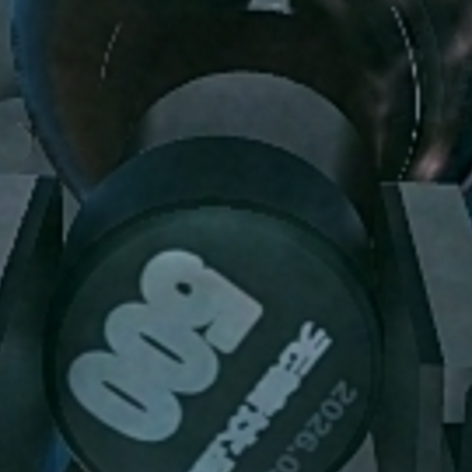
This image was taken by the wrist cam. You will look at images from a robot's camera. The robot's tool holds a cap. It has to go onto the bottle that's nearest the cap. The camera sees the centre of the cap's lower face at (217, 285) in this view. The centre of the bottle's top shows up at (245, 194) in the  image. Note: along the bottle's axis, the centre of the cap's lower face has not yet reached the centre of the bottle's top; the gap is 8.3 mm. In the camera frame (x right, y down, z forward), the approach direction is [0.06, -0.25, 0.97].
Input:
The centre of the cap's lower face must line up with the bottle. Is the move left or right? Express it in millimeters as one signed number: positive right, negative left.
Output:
1.2
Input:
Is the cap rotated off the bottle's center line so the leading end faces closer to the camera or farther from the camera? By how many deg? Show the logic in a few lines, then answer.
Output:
Leading end at (217, 285)
10 mm back along its center line: (215, 337)
If it were straight, that would be at (207, 343)
The difference has a component of 6.9 px closer to the camera
At about 10.86 px/mm, that's 6.9 / 10.86 = 0.6 mm
Its tail end leans asin(0.6 / 10) = 3° that way, so its leading end points farther from the camera
So: farther, 3°
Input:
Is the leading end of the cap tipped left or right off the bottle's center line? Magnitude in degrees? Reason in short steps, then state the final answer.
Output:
Leading end at (217, 285)
10 mm back along its center line: (215, 337)
If it were straight, that would be at (207, 343)
The difference has a component of 6.7 px right
At about 12.08 px/mm, that's 6.7 / 12.08 = 0.6 mm
Its tail end leans asin(0.6 / 10) = 3° that way, so its leading end points left
So: left, 3°
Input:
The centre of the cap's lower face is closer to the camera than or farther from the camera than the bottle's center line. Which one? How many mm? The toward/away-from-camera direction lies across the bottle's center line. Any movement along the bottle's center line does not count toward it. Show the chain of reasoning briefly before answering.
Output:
Leading end at (217, 285), bottle at (245, 194)
Gap along the axis ≈ 8.3 mm
Pushed straight on, it lands at (224, 242)
Its miss has a component of 50.5 px farther from the camera
Scale that way ≈ 9.94 px/mm
Offset = 50.5 / 9.94 = 5.1 mm
So: farther, 5.1 mm
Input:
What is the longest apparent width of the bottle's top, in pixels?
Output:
263 px
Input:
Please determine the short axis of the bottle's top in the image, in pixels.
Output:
240 px
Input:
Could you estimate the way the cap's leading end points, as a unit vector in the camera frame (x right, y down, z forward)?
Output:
[-0.01, -0.19, 0.98]
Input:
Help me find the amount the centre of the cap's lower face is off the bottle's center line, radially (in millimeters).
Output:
5.2 mm
